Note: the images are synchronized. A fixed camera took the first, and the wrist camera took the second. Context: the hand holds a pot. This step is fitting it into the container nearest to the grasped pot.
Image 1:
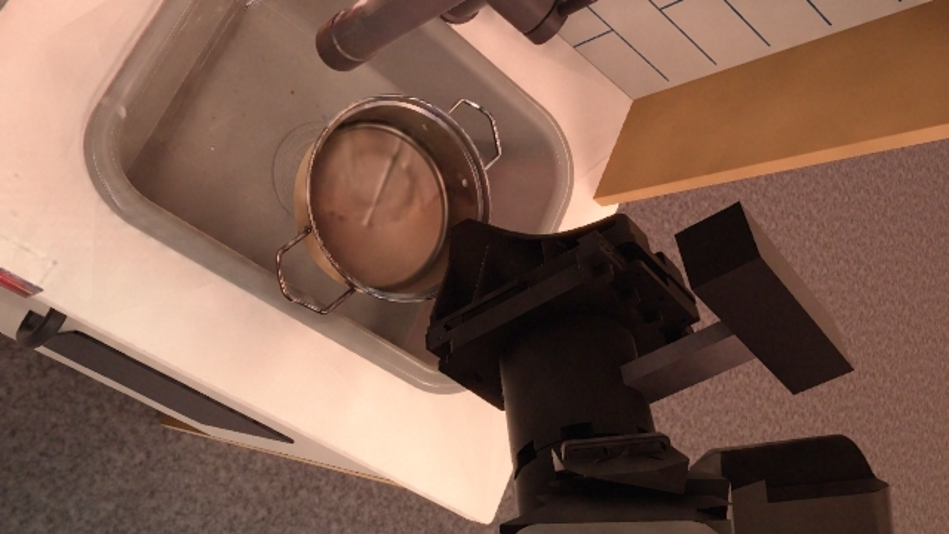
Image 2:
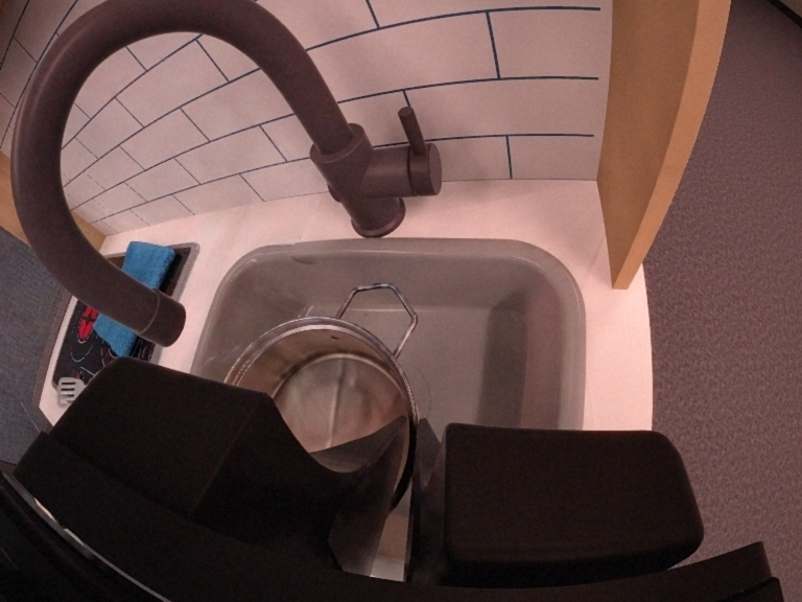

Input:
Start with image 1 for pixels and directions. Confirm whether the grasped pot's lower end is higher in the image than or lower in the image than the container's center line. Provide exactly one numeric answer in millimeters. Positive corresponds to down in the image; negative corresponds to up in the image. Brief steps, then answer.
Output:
Leading end at [374, 207], container at [372, 155]
Gap along the axis ≈ 8.4 mm
Pushed straight in, it lands at [366, 209]
Its miss has a component of 49.2 px down in the image
Scale that way ≈ 1.97 px/mm
Offset = 49.2 / 1.97 = 25.0 mm
=> 25.0
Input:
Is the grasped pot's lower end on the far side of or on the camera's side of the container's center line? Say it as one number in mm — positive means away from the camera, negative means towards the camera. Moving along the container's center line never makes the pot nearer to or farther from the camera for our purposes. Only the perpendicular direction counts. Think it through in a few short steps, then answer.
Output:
Image 1: leading end at [374, 207], container at [372, 155]
Image 2: leading end at [333, 437], container at [334, 385]
Let g be the gap along the axis, d the offset away from image 1's camera, and s the offset downward in image 1
s ≈ 25.0 mm
In image 1 it looks -9.1 mm out along the axis: 0.49 g + 0.87 d - 0.05 s = -9.1
In image 2 it looks -9.7 mm out along the axis: 0.51 g - 0.39 d - 0.77 s = -9.7
Solving: g = 8.3 mm, d = -13.7 mm
=> -13.7
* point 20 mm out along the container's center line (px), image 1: [391, 148]
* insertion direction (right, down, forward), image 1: [-0.55, 0.08, 0.83]
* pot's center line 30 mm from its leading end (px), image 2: [298, 431]
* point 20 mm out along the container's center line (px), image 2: [315, 376]
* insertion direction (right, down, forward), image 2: [0.30, 0.42, 0.86]
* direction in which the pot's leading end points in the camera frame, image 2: [0.30, 0.42, 0.85]
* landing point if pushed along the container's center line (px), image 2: [341, 439]
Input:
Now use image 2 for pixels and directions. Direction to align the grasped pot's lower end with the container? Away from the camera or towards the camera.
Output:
away
